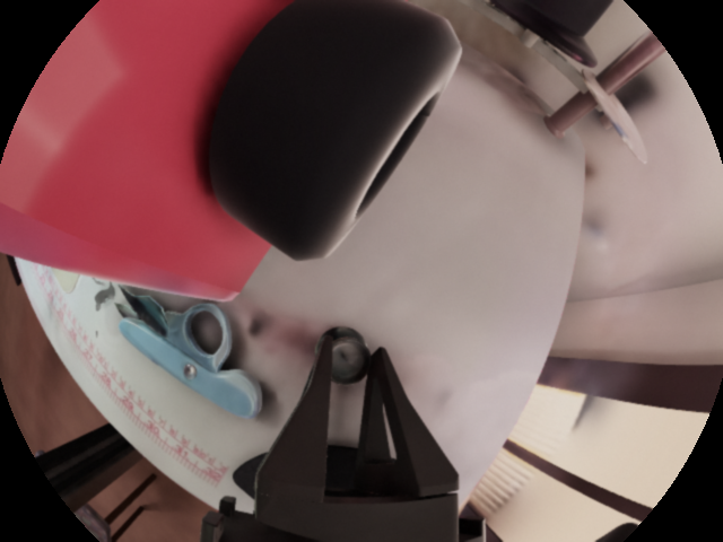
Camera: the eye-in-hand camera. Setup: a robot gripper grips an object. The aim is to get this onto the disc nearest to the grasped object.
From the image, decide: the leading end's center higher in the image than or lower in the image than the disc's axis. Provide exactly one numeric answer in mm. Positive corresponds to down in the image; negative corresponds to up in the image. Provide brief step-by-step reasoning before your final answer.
Leading end at (346, 361), disc at (341, 353)
Gap along the axis ≈ 3.7 mm
Pushed straight on, it lands at (345, 359)
Its miss has a component of 6.8 px down in the image
Scale that way ≈ 1.74 px/mm
Offset = 6.8 / 1.74 = 3.9 mm
Final answer: 3.9
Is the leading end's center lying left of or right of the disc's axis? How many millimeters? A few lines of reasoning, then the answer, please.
Leading end at (346, 361), disc at (341, 353)
Gap along the axis ≈ 3.7 mm
Pushed straight on, it lands at (345, 359)
Its miss has a component of 3.9 px right
Scale that way ≈ 1.79 px/mm
Offset = 3.9 / 1.79 = 2.2 mm
Final answer: 2.2 mm right
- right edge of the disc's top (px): (368, 352)
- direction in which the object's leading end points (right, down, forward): [-0.25, 0.09, 0.96]
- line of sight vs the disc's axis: 10°
